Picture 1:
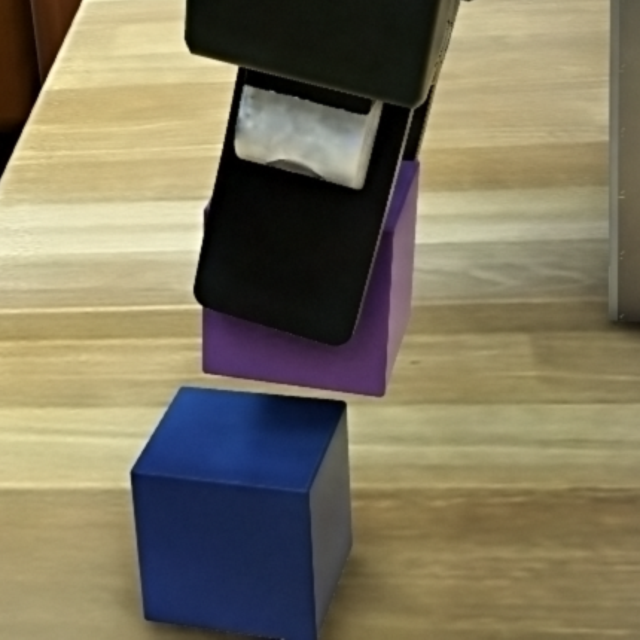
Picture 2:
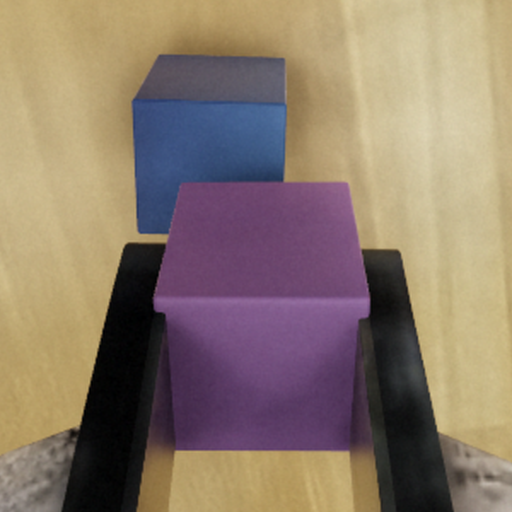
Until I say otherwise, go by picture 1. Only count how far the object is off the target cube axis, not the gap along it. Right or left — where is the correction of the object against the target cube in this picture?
Left
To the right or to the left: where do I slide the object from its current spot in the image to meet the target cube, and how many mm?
To the left, 10.4 mm
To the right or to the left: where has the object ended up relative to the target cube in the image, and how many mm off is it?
To the right, 10.4 mm
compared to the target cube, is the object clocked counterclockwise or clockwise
counterclockwise
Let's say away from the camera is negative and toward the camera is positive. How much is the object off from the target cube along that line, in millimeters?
-7.5 mm
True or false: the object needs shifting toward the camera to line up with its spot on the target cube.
True
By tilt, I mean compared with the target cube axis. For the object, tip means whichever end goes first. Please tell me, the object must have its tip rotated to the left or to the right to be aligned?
To the right.
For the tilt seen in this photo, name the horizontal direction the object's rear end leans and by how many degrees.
Right, 4.3°
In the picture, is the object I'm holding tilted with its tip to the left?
Yes
